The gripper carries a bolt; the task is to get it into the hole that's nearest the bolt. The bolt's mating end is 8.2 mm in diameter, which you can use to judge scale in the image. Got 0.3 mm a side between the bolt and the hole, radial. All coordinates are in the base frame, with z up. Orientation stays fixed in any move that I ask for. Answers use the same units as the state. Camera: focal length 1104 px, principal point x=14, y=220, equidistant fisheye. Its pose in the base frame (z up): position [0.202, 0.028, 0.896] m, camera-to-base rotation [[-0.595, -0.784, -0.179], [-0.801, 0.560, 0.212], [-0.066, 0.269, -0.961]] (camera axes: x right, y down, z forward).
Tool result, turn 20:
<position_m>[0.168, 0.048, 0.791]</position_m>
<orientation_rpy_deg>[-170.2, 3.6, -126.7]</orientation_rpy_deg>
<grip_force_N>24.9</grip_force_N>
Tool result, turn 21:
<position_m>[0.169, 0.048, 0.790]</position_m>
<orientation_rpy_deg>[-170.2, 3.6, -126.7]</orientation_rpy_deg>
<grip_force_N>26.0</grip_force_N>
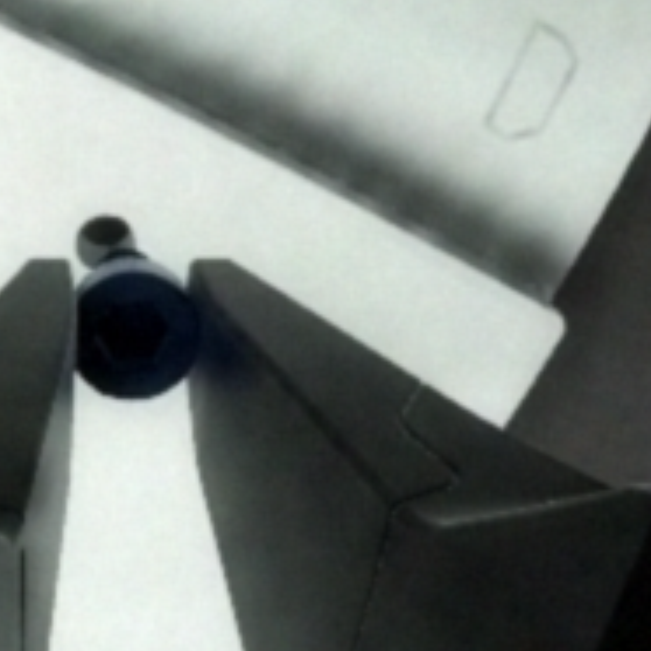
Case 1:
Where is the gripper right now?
[0.169, 0.048, 0.790]
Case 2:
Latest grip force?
26.0 N
